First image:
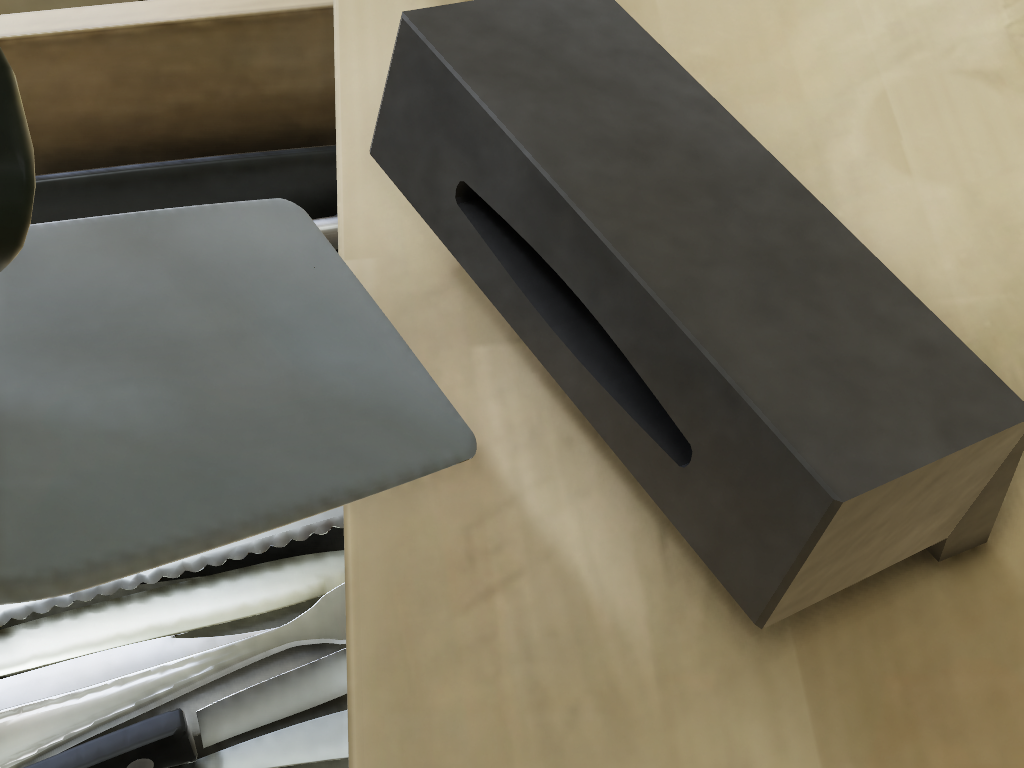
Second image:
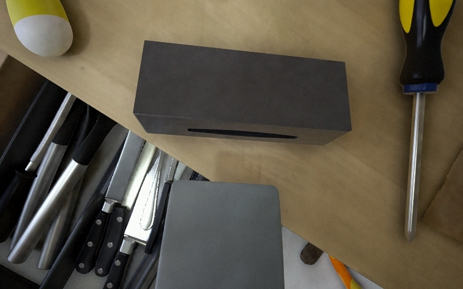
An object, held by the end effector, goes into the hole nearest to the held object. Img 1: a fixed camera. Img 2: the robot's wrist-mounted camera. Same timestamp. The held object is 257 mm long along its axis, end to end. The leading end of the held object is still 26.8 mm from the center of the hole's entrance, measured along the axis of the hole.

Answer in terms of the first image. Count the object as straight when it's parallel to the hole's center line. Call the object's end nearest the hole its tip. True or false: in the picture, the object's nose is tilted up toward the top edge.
False
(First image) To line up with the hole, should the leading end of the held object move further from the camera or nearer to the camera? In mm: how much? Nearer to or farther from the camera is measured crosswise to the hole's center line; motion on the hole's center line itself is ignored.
nearer, 4.5 mm
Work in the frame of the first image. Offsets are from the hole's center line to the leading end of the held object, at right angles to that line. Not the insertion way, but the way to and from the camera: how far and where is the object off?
4.5 mm too far from the camera
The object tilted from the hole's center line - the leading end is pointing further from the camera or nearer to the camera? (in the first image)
further
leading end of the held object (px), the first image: (385, 315)
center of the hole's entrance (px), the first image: (566, 315)
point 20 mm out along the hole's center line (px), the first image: (455, 349)
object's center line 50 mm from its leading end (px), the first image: (44, 393)
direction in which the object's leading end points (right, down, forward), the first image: [0.78, -0.22, 0.59]
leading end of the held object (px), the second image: (226, 182)
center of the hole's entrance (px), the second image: (243, 133)
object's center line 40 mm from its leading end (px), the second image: (222, 269)
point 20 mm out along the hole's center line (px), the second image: (242, 170)
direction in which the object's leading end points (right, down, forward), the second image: [0.03, -0.94, 0.34]
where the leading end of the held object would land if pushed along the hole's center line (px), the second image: (228, 132)
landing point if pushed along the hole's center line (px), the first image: (535, 272)
